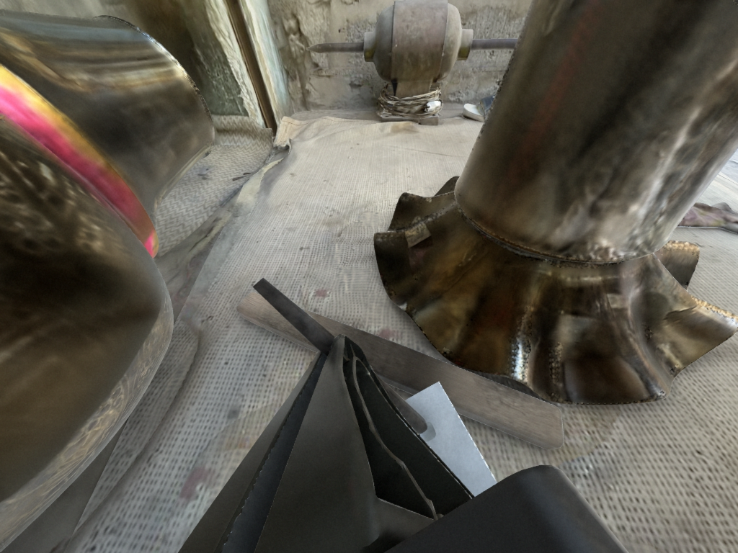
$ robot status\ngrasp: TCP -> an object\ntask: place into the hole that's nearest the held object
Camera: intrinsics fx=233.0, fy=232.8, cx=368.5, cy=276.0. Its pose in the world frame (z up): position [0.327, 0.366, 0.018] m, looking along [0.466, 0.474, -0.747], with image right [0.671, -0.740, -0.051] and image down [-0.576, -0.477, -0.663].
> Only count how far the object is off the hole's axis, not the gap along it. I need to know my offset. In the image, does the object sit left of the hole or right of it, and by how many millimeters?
Left of it, 1.3 mm
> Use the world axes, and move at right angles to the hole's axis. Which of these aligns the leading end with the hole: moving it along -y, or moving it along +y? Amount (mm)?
1.7 mm -y
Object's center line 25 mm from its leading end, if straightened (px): (405, 407)
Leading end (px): (422, 426)
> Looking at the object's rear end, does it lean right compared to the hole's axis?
No
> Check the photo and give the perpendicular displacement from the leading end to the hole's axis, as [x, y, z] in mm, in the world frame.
[-0.1, -1.7, 0.8]
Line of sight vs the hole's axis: 24 deg
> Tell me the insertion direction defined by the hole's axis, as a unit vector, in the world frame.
[0.13, -0.42, -0.90]
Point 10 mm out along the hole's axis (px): (421, 424)
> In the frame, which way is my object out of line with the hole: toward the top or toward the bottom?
top
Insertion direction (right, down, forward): [0.44, 0.72, 0.53]
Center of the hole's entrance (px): (427, 431)
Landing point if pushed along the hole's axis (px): (424, 429)
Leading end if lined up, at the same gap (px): (424, 429)
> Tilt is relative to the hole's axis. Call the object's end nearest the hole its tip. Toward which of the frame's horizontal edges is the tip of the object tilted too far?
Toward the bottom edge
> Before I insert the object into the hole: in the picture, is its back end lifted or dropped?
Lifted
